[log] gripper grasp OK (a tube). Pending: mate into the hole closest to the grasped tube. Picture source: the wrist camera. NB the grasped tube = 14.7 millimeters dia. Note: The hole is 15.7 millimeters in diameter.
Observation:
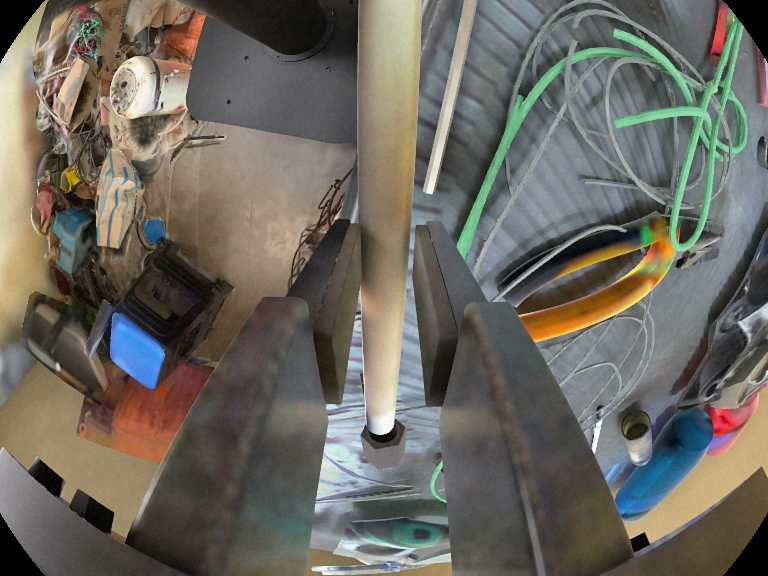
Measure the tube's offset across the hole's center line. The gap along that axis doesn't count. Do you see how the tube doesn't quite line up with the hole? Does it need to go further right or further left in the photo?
It needs to go further right.
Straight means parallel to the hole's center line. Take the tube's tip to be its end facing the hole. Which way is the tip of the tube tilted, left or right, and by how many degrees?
Left, 3 degrees
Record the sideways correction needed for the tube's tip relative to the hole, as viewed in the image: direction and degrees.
Right, 3°
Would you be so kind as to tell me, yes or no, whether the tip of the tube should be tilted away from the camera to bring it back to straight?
No
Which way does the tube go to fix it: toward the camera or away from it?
Away from the camera, 2 mm.
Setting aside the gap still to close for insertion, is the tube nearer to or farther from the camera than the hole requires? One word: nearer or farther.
nearer
